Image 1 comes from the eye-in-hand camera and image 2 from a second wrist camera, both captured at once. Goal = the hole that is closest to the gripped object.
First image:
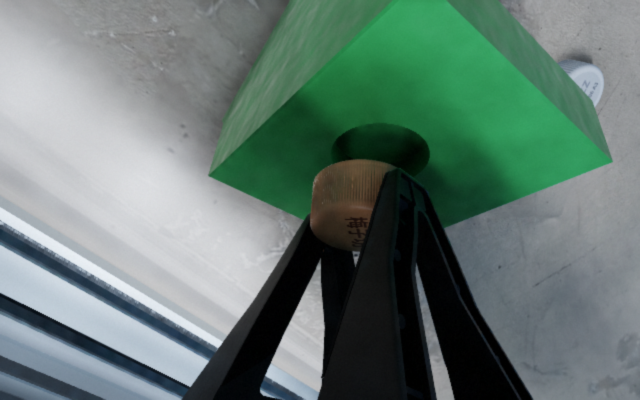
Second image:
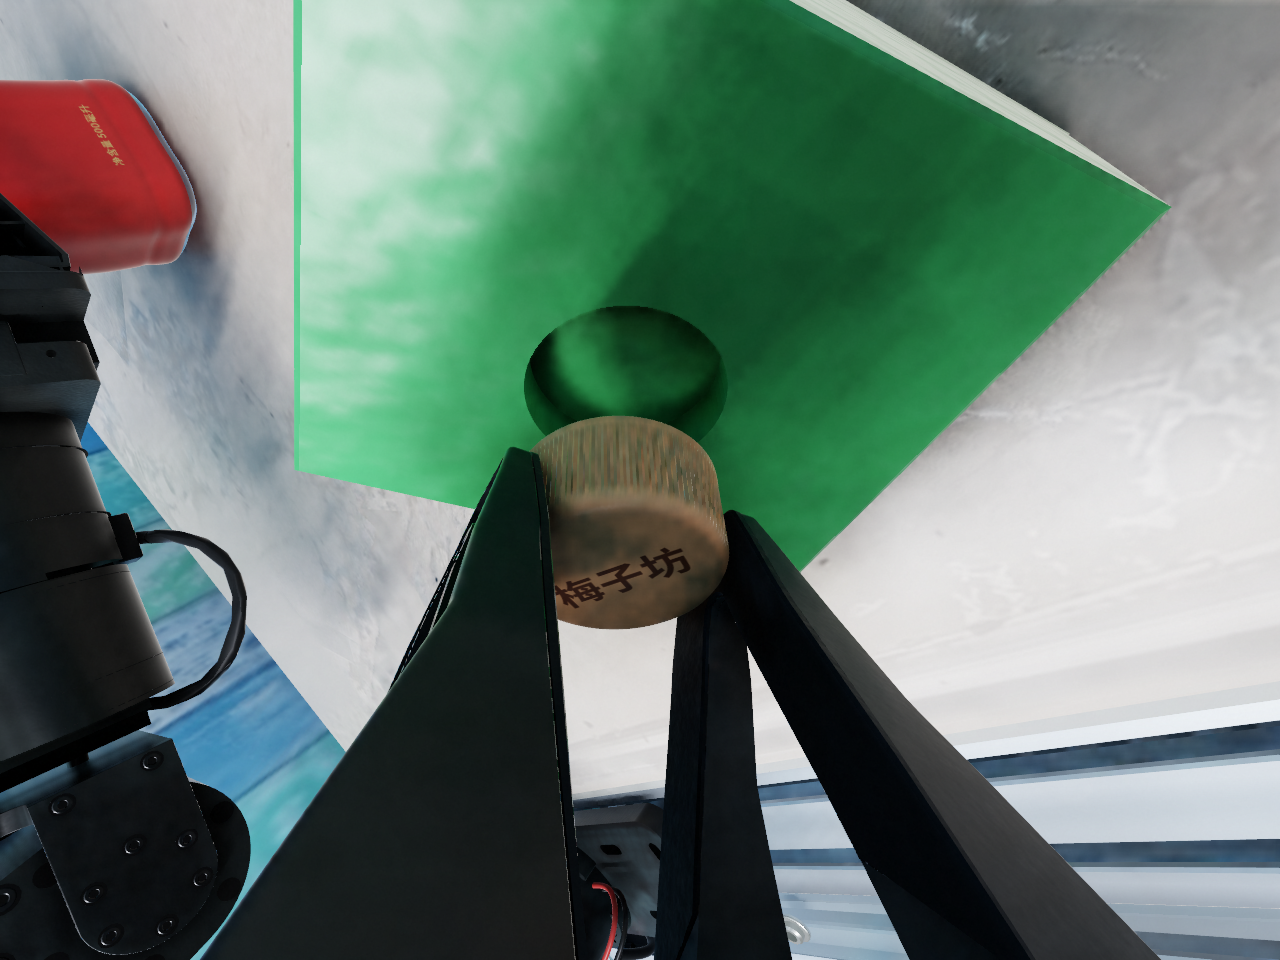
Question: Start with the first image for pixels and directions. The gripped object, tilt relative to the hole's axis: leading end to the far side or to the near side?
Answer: near side
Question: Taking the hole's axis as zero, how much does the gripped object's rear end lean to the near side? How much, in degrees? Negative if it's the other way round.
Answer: -2
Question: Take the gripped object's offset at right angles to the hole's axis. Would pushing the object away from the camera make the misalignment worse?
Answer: No
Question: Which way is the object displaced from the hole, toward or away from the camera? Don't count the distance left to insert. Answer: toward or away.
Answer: toward
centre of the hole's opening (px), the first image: [379, 156]
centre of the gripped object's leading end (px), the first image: [362, 188]
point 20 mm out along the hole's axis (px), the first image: [377, 208]
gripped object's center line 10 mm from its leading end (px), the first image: [361, 216]
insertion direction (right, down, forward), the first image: [0.10, -0.84, 0.53]
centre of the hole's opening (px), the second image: [626, 395]
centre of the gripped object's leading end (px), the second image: [616, 492]
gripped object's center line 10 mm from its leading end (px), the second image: [618, 545]
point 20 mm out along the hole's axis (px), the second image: [628, 488]
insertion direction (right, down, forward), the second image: [-0.03, -0.73, 0.68]
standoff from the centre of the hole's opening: 15 mm
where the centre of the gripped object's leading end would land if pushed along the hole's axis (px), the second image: [616, 424]
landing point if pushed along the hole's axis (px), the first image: [364, 149]
